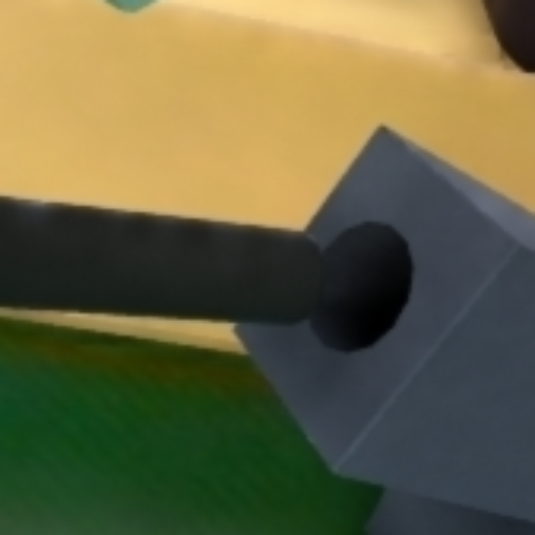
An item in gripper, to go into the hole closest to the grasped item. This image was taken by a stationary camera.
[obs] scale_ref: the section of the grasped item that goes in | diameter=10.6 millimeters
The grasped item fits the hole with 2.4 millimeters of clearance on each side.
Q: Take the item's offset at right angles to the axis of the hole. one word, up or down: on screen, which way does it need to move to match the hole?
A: up
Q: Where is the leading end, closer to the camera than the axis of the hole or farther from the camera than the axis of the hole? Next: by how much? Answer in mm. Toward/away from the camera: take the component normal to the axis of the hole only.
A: farther, 1 mm
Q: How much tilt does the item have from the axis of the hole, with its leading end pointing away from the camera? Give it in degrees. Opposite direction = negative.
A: -9
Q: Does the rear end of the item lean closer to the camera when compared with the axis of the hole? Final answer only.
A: no
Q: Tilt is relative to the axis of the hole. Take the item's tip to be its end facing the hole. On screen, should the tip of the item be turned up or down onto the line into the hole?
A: down
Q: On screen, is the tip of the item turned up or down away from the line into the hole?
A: up
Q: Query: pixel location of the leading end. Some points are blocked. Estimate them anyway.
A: (303,278)
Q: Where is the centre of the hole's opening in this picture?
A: (357,286)
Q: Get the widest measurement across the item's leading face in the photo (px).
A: 95 px
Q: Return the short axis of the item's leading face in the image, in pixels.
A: 53 px
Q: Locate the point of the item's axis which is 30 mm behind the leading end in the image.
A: (41,255)
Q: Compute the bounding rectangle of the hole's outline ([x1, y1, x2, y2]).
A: [307, 222, 412, 351]
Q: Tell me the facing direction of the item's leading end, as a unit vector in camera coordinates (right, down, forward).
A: [0.89, 0.05, 0.46]
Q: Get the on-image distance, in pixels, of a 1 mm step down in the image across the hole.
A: 8.9
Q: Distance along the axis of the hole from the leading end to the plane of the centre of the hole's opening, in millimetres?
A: 7 mm
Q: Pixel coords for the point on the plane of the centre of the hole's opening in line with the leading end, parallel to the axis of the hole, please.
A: (347,297)
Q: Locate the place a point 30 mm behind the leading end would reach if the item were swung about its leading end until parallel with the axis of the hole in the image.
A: (80,187)
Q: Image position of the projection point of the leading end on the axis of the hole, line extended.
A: (312,267)
